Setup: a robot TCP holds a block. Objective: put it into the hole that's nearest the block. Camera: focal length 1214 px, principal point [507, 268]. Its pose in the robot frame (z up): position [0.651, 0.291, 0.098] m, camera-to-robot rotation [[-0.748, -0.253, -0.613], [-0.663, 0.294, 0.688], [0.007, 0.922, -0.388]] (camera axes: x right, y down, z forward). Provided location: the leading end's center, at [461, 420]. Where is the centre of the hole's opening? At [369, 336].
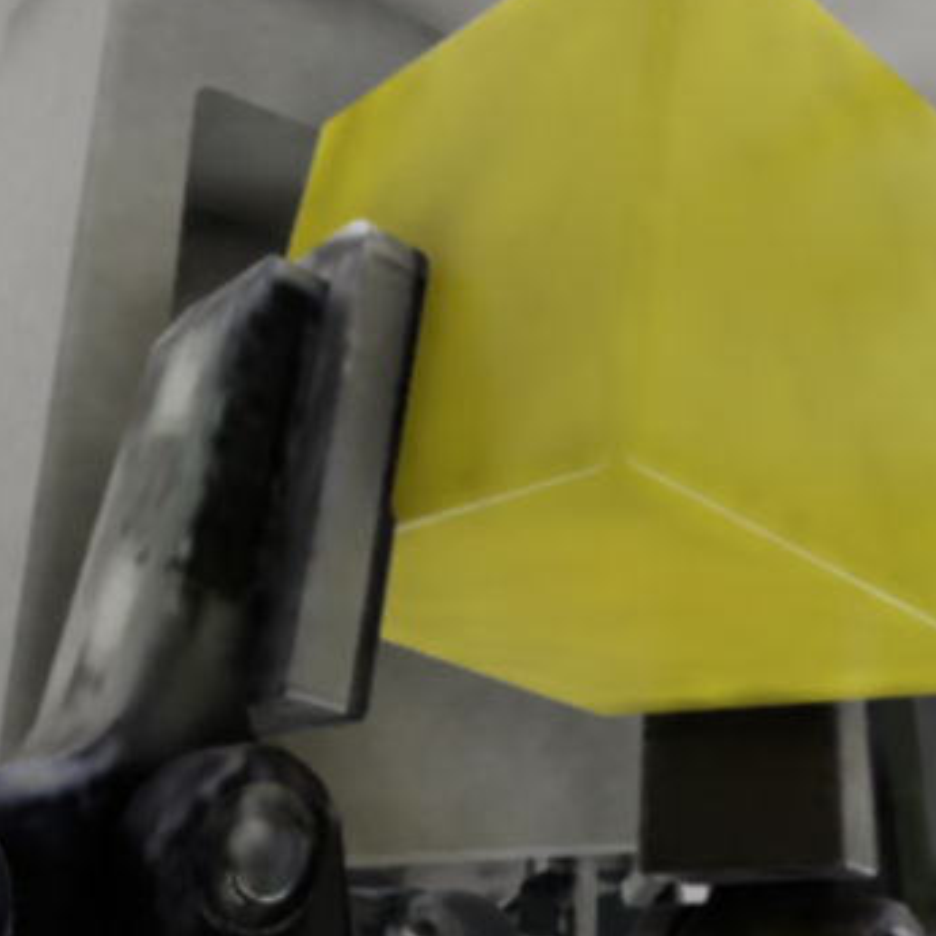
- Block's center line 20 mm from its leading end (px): [596, 374]
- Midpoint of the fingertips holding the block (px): [566, 372]
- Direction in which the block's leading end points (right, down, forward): [-0.66, 0.30, 0.69]
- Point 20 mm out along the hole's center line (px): [476, 289]

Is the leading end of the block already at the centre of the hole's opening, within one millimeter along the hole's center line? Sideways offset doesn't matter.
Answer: No
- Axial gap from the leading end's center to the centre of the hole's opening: 18.7 mm
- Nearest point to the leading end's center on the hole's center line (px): [469, 292]
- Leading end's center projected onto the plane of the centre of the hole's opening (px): [357, 454]

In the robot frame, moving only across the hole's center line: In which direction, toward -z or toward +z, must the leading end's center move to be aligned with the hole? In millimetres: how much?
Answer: 14.7 mm -z

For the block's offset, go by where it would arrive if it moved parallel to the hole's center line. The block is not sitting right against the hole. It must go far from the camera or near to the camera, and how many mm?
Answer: Far from the camera, by 7.8 mm.

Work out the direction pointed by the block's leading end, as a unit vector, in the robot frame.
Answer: [0.00, 1.00, 0.01]

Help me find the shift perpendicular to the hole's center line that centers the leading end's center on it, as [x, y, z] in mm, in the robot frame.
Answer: [-1.0, 0.0, -14.7]

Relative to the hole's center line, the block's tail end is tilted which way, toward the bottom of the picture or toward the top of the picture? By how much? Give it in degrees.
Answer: 0°

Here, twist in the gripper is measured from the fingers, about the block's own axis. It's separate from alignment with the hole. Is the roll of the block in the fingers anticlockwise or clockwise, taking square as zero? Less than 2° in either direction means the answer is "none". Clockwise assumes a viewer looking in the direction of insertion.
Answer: none

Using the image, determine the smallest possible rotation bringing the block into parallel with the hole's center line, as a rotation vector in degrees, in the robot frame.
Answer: [0, 0, 0]

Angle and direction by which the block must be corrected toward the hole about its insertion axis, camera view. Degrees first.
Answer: 12° counterclockwise

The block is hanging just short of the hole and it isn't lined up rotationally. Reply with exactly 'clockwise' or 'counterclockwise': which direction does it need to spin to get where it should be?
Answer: counterclockwise
